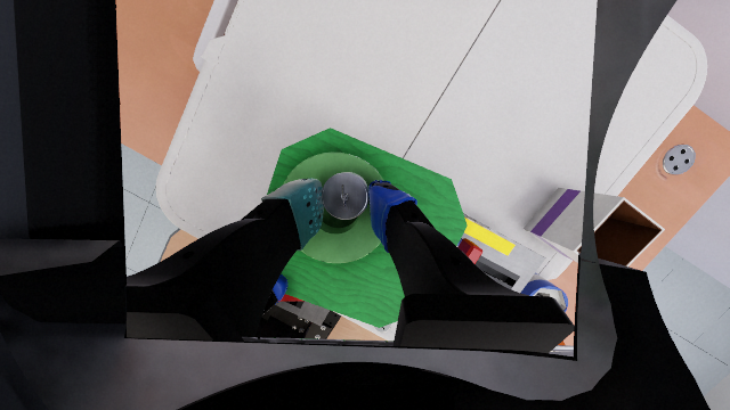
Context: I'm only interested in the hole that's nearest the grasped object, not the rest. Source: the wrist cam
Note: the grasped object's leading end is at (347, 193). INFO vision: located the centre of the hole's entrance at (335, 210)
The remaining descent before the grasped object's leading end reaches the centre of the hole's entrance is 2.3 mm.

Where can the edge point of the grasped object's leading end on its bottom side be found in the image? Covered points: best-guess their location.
(348, 214)
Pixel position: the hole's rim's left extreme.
(310, 210)
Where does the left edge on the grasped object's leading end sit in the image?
(326, 193)
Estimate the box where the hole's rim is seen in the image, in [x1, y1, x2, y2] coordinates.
[310, 186, 359, 233]
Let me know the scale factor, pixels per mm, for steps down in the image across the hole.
1.6
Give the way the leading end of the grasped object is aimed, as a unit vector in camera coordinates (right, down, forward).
[0.03, -0.17, 0.98]
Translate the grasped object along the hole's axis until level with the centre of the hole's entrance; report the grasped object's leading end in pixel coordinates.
(348, 192)
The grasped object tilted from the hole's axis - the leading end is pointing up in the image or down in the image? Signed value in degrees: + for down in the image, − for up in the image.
1
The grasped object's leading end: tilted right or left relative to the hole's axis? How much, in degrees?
1 deg right
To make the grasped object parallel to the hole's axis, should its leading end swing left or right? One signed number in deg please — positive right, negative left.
-1
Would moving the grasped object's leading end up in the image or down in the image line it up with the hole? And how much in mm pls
11 mm down
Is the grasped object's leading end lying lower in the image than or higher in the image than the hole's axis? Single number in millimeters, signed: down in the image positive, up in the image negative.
-11
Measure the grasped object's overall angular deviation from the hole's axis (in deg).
2
